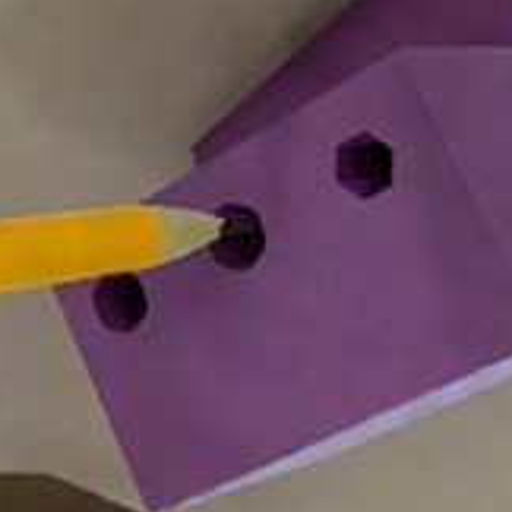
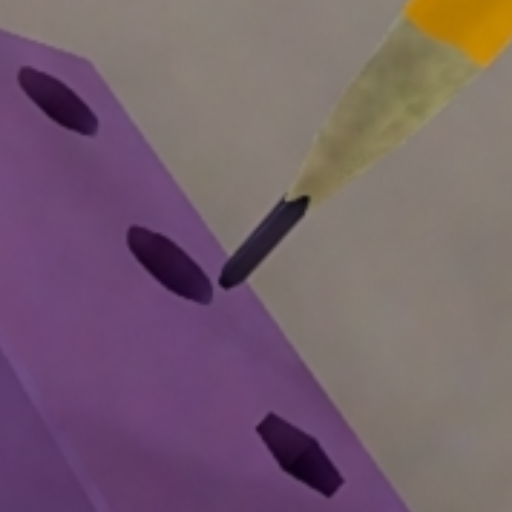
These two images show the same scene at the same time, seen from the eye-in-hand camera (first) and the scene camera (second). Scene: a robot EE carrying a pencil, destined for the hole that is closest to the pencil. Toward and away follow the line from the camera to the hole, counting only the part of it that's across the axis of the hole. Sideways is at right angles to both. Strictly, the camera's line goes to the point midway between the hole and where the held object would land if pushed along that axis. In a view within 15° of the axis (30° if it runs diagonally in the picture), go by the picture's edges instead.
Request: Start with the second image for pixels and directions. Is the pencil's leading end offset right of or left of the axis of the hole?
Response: right

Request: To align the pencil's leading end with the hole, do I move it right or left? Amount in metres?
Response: left, 0.004 m

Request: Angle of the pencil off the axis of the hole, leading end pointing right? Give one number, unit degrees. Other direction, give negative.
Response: -0.1

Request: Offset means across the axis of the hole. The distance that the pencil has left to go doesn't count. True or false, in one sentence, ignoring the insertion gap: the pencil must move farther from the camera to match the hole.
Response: True, it must move farther from the camera.

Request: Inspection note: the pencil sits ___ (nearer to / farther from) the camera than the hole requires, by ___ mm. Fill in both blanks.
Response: Nearer to, 3 mm

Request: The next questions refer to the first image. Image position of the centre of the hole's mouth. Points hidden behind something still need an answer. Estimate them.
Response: [235, 237]

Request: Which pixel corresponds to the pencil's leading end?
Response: [255, 221]

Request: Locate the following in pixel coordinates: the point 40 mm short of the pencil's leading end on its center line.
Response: [67, 246]

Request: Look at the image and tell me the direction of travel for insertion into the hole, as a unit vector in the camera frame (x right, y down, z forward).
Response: [0.67, -0.02, 0.74]

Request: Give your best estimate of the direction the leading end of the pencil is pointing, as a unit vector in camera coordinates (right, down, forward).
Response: [0.67, -0.02, 0.74]

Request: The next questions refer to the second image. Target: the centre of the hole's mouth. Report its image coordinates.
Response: [170, 264]

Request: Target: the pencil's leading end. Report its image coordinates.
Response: [222, 286]

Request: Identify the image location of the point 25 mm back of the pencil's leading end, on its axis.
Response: [435, 47]

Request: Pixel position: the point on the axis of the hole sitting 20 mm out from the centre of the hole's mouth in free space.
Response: [330, 79]

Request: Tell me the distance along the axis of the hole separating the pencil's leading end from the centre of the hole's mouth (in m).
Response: 0.003 m

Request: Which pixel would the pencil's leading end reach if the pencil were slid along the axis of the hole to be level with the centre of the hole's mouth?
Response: [201, 310]

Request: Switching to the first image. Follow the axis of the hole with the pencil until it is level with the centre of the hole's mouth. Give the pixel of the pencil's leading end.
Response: [267, 219]
